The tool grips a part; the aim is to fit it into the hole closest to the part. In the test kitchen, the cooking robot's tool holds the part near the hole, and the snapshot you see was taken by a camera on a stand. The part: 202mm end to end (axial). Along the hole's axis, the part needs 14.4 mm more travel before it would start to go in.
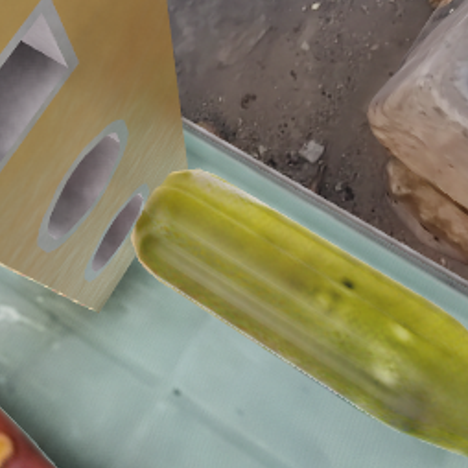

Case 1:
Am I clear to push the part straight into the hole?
No. Tilt the part's tail end 3 deg away from the viewer, pivoting on its leading end. Move the part 0.0030 m toward the bottom of the picture and 0.0092 m away from the viewer. Then guide it straight in.

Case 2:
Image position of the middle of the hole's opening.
[85, 186]

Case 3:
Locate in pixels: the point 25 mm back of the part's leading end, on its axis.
[290, 290]

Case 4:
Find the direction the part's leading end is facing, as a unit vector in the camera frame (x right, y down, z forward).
[-0.84, -0.48, 0.25]

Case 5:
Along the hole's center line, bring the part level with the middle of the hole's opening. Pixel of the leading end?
[81, 163]

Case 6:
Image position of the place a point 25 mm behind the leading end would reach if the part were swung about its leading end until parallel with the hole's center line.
[290, 290]

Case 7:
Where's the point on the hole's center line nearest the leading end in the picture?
[153, 228]
